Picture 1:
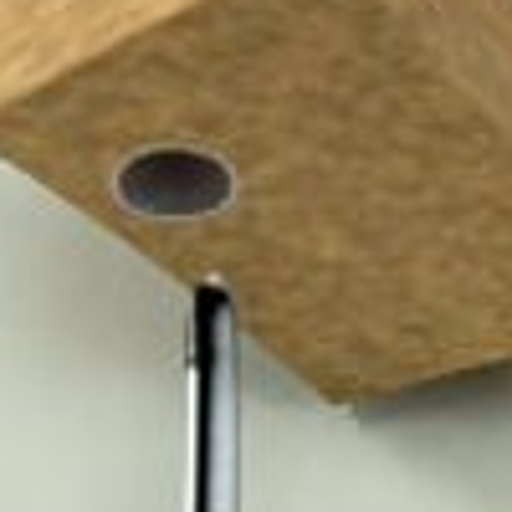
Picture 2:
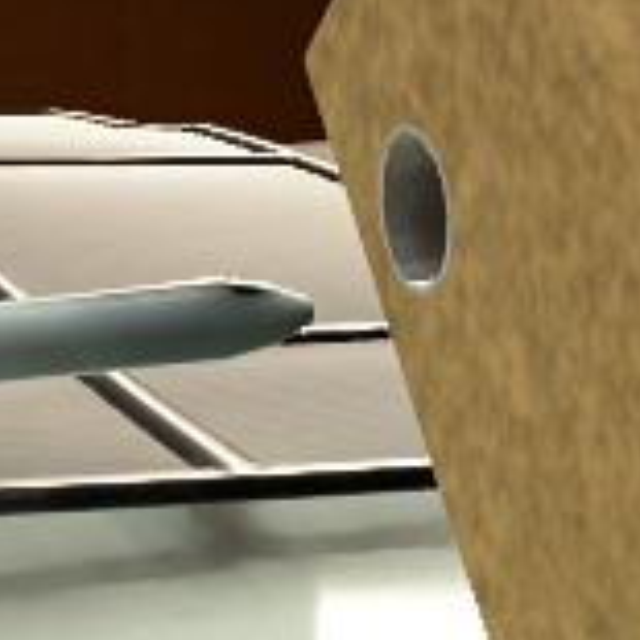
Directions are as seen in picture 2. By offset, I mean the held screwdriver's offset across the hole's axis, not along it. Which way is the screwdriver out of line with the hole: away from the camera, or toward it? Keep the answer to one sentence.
It is out of line toward the camera.

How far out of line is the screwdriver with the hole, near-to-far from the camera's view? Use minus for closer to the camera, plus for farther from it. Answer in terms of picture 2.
-2.4 mm

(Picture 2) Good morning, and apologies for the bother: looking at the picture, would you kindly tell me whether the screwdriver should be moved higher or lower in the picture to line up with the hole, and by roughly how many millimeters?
Higher, by 6.0 mm
